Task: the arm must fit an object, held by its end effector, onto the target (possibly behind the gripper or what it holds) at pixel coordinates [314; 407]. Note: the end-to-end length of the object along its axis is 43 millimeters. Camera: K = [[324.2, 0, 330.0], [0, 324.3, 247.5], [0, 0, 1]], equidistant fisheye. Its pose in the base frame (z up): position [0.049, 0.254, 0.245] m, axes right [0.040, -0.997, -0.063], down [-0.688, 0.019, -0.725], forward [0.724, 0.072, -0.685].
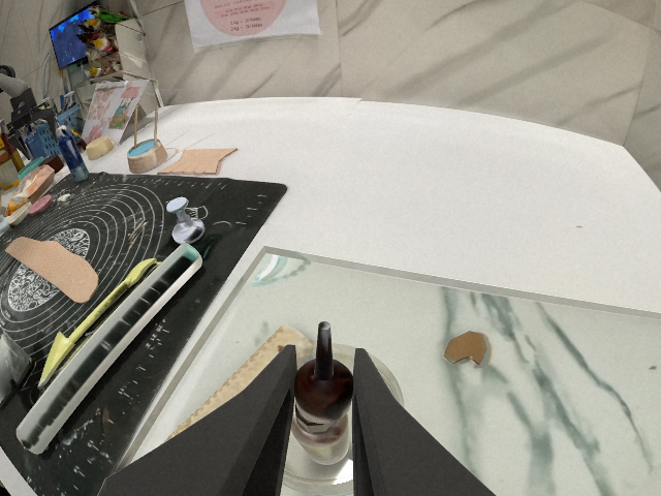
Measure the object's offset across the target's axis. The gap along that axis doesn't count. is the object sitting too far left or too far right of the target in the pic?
too far right

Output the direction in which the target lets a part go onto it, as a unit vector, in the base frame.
[0.00, 0.00, -1.00]

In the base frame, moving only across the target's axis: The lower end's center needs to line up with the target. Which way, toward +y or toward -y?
+y

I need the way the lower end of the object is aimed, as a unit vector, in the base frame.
[-0.17, 0.08, -0.98]

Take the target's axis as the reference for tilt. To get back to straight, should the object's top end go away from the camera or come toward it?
Toward

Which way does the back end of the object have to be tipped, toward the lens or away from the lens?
Toward the lens

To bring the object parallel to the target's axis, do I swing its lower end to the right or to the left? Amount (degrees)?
right, 7°

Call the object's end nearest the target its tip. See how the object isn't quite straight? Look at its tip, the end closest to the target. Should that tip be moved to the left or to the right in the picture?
Right

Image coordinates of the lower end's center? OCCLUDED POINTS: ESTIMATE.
[323, 401]

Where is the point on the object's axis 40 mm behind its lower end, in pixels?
[324, 330]

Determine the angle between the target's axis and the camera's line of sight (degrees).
19°

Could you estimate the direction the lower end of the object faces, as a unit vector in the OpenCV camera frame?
[-0.02, 0.83, 0.55]

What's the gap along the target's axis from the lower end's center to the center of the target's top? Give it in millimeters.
6.9 mm

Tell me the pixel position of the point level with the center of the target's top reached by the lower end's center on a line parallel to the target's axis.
[325, 407]
